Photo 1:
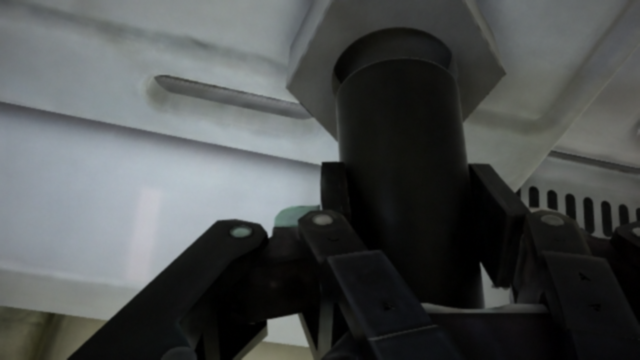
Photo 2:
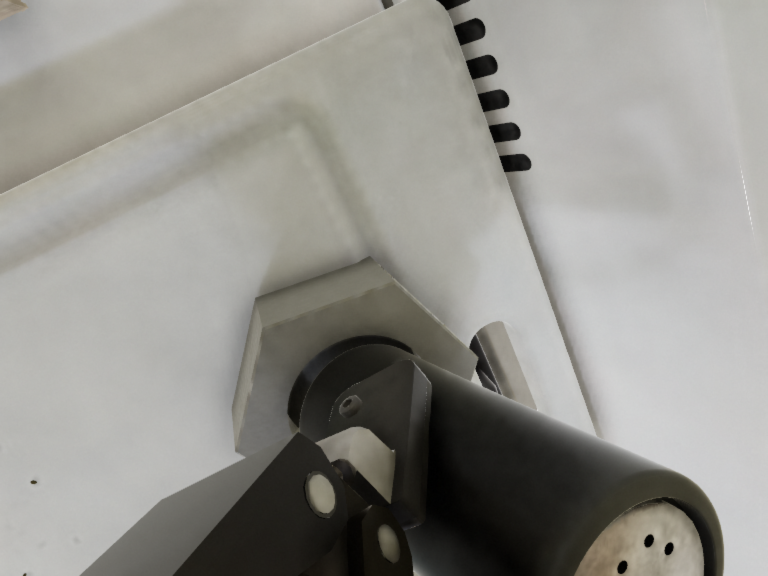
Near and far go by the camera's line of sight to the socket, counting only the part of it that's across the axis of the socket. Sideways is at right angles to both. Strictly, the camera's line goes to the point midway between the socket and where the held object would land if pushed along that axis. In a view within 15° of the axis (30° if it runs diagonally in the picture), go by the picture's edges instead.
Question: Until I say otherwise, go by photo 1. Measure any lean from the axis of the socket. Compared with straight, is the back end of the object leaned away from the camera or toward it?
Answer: Away from the camera
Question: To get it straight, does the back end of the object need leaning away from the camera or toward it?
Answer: Toward the camera
